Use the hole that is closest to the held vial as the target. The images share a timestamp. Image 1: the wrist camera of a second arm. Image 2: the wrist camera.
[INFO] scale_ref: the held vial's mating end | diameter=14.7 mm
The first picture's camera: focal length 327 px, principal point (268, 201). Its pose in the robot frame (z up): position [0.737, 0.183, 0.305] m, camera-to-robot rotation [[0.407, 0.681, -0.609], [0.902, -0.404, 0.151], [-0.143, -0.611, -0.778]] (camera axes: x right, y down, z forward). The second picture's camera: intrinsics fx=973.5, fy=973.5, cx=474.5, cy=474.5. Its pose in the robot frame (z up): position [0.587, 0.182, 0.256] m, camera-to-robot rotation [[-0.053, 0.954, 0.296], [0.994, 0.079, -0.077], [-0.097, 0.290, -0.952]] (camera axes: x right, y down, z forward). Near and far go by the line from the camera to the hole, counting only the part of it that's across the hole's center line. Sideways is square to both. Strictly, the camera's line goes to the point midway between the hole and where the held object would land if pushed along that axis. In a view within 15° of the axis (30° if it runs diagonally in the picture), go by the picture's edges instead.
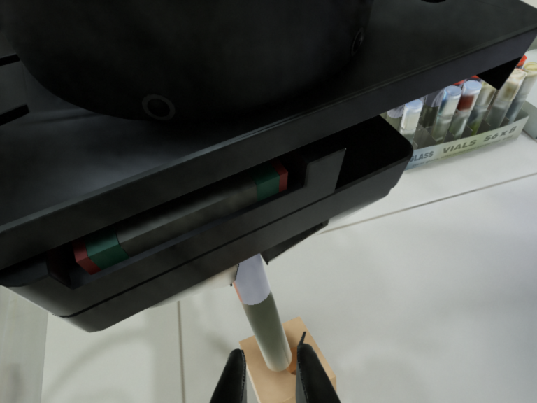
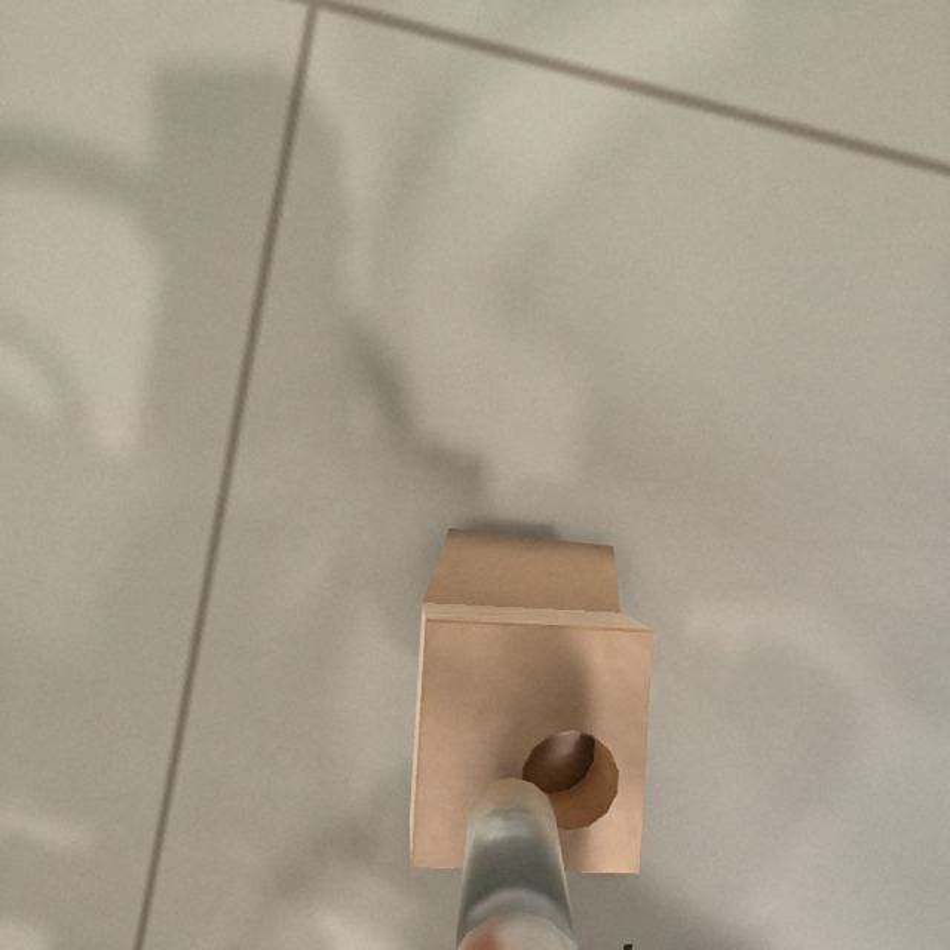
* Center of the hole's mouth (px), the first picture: (299, 360)
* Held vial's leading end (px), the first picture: (278, 359)
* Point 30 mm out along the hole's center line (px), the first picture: (294, 325)
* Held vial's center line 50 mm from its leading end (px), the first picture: (256, 297)
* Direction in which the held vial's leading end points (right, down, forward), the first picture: [0.22, 0.81, 0.54]
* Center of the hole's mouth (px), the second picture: (570, 780)
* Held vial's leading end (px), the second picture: (511, 820)
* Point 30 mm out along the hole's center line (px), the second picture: (604, 837)
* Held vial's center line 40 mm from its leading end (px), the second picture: (514, 924)
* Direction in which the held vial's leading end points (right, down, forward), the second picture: [0.03, 0.02, 1.00]
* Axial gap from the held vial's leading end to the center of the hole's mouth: 14 mm
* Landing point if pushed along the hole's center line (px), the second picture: (502, 795)
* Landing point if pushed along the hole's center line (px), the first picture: (281, 374)
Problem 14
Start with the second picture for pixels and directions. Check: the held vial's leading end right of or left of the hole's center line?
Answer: Left
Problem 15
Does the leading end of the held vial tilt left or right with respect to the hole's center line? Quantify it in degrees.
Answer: Right, 5°
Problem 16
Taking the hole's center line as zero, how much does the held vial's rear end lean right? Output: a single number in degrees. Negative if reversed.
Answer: -5
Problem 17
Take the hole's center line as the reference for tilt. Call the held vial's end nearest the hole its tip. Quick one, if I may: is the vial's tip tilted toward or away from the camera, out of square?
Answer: Away
